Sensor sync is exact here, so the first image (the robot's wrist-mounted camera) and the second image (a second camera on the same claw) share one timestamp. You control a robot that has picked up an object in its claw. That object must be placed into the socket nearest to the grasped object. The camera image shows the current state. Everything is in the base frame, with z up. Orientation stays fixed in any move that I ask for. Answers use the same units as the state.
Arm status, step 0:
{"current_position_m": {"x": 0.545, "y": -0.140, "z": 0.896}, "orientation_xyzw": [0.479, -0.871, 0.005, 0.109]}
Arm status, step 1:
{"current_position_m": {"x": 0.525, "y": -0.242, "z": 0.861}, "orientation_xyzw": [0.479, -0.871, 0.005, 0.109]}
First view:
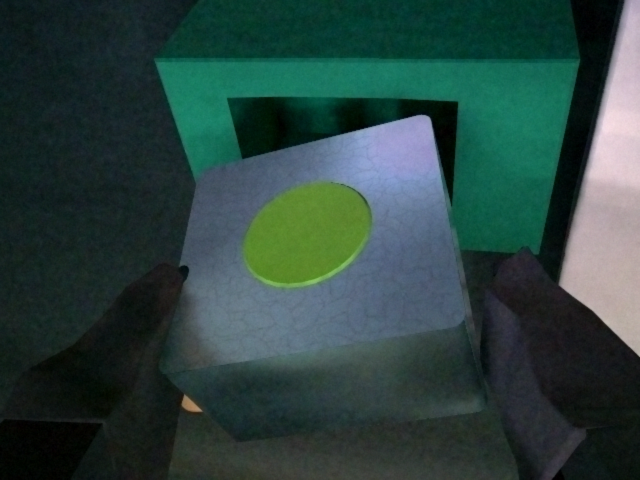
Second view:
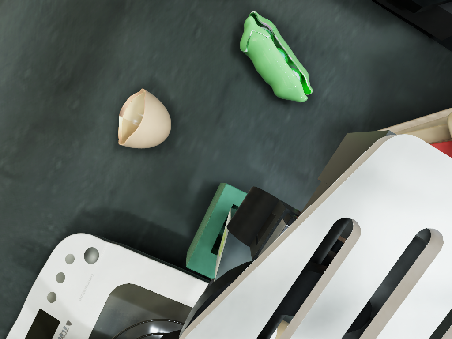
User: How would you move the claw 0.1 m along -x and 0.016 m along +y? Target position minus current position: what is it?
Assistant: {"x": -0.100, "y": 0.016, "z": 0.000}
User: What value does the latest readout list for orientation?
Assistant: [0.479, -0.871, 0.005, 0.109]
